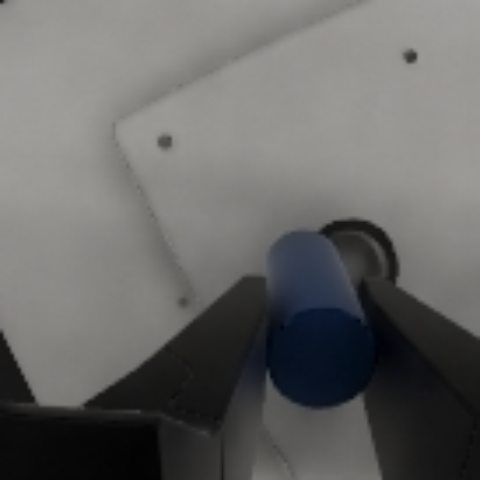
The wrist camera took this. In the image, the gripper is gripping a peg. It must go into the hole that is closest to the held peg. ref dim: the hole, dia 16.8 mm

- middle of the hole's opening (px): (350, 268)
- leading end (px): (302, 265)
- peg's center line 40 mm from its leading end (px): (317, 333)
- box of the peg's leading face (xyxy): [265, 229, 339, 300]
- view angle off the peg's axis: 16°
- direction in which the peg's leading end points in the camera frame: [0.02, -0.21, 0.98]
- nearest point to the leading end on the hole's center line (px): (353, 267)
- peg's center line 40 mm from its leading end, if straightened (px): (325, 255)
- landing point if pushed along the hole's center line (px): (301, 266)
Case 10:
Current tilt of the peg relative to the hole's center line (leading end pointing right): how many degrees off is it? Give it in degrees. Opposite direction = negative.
+2
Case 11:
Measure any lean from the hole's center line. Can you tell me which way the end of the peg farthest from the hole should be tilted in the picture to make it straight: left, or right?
Right
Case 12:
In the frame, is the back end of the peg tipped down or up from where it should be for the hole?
down
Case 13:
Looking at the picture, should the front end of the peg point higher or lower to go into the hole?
lower
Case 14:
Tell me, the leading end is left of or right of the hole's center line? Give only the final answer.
left
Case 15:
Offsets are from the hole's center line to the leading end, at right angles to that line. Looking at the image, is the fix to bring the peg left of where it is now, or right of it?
The fix is to bring it right.
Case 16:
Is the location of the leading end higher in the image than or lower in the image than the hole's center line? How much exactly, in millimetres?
higher, 1 mm
